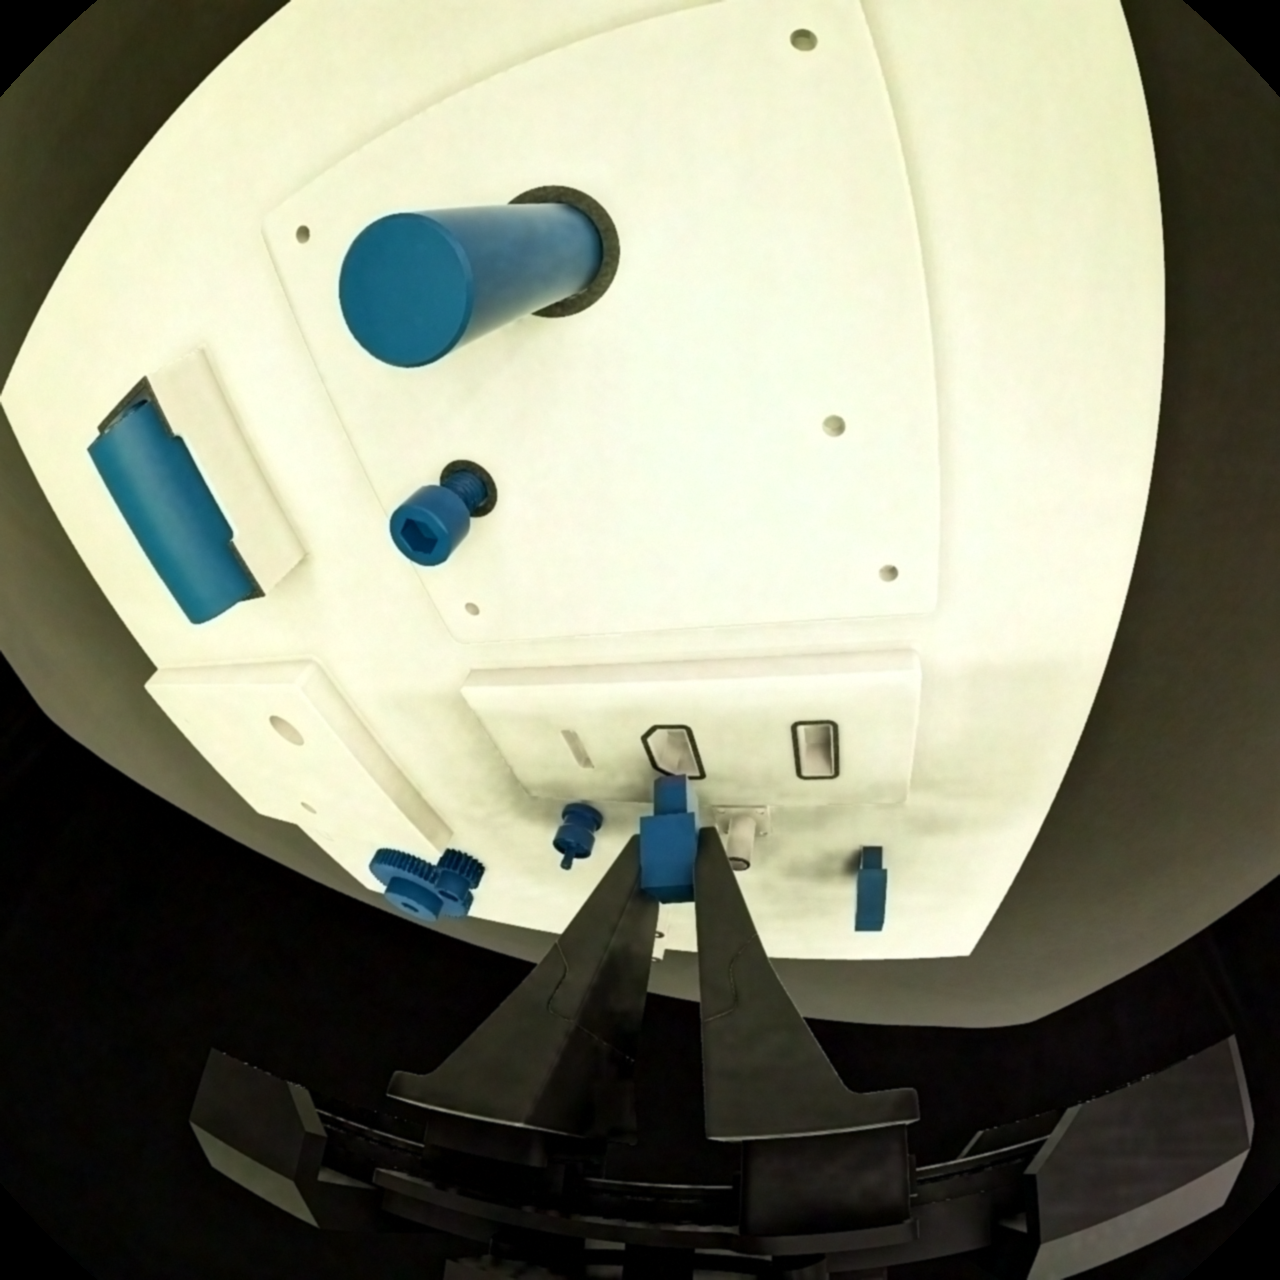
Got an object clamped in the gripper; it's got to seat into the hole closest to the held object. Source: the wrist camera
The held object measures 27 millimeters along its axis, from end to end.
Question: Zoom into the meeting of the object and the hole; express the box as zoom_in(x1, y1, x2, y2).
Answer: zoom_in(560, 680, 850, 970)
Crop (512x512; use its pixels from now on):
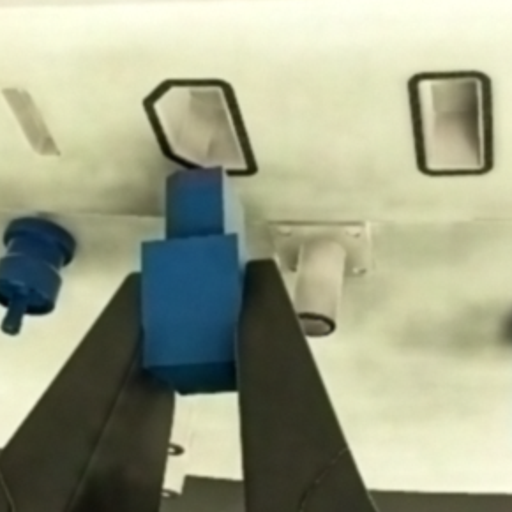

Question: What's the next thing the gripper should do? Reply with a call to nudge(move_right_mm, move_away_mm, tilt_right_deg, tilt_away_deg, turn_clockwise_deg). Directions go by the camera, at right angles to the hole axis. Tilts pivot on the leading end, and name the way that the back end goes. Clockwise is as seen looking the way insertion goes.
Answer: nudge(-2.8, 3.0, -14, -11, 0)

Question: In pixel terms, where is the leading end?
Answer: [204, 191]

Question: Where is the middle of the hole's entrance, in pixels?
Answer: [199, 130]

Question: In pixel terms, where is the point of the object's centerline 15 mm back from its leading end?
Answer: [207, 295]

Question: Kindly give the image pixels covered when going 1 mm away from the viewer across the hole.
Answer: 4.0

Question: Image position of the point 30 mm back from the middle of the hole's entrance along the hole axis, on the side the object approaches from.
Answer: [155, 307]

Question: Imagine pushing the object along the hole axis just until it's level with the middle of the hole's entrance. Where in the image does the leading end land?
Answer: [220, 122]

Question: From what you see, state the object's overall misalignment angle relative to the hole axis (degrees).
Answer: 17.3 degrees
